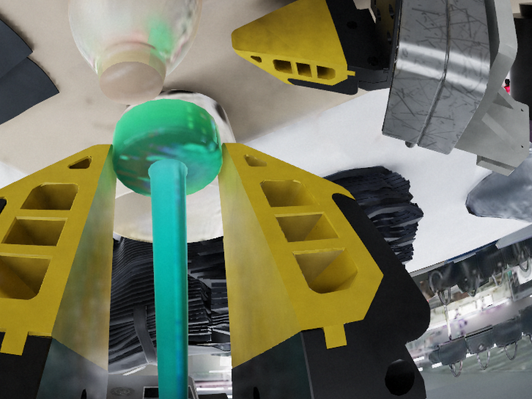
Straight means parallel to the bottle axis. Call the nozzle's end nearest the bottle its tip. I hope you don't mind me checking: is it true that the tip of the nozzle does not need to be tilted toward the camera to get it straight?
No

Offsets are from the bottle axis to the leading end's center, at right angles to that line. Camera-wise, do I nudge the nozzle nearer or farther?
farther

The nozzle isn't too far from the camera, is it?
No, it isn't.

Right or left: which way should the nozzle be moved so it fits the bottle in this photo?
left

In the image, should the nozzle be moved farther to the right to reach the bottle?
No
